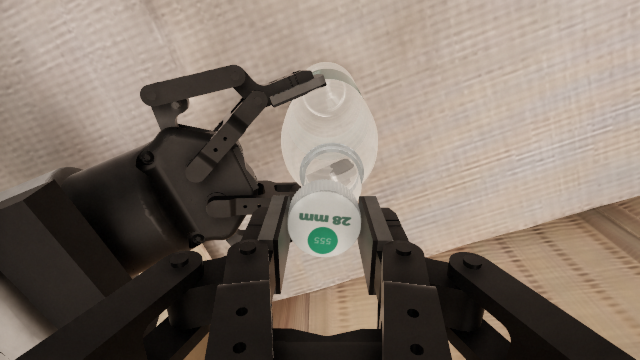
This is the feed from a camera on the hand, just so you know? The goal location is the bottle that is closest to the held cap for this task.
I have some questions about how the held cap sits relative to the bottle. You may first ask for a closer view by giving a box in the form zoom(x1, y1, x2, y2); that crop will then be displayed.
zoom(240, 130, 380, 270)
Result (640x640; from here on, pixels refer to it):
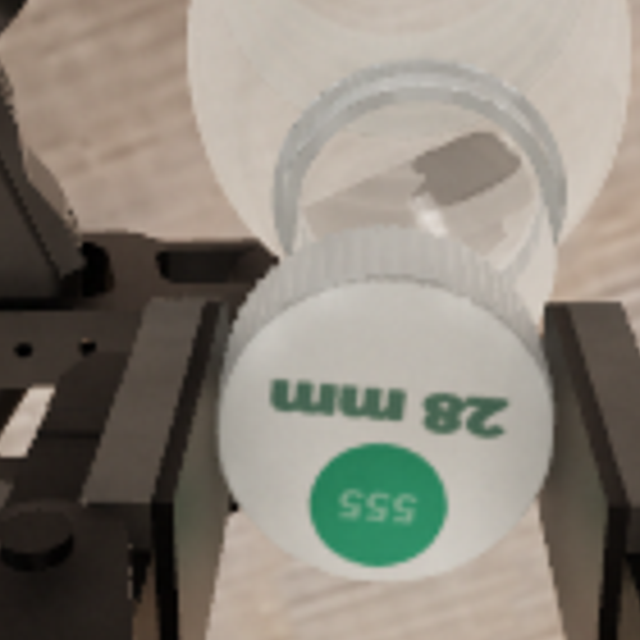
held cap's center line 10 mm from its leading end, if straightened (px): [385, 432]
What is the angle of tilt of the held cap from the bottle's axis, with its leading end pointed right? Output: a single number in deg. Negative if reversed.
-1
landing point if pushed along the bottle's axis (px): [383, 338]
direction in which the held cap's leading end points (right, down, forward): [0.00, -0.30, 0.95]
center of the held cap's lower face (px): [384, 375]
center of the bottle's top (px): [424, 269]
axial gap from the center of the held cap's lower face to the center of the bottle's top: 7.4 mm
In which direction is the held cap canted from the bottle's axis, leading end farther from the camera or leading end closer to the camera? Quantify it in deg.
farther, 8°
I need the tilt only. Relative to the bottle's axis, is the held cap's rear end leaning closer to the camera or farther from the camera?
closer
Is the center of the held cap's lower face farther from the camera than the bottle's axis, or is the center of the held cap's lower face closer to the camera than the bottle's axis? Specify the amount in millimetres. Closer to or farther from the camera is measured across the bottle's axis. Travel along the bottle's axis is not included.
farther, 7.6 mm
